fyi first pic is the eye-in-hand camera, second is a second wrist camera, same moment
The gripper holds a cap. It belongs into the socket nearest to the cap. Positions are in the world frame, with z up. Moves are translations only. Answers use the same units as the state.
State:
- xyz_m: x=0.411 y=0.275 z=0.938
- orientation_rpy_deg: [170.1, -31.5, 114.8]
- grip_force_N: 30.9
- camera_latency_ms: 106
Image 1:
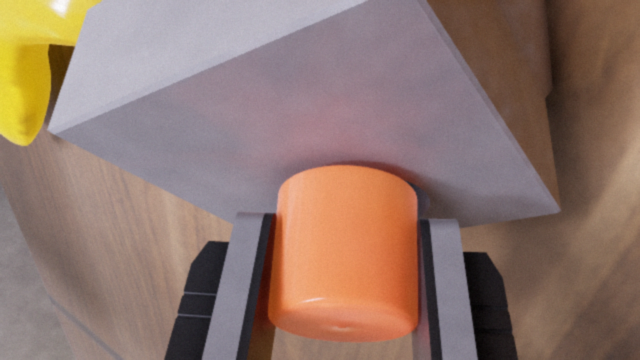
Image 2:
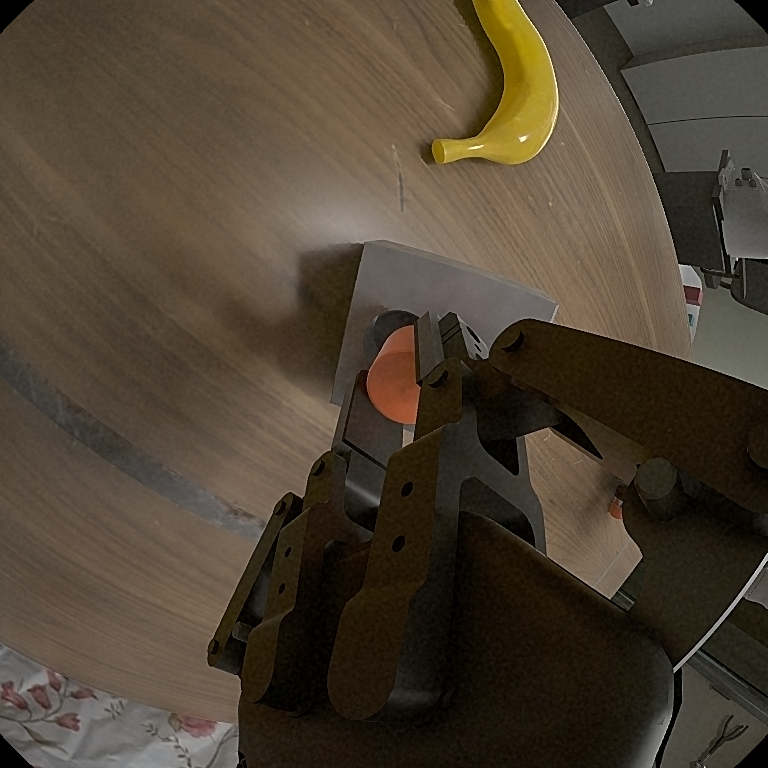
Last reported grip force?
30.9 N
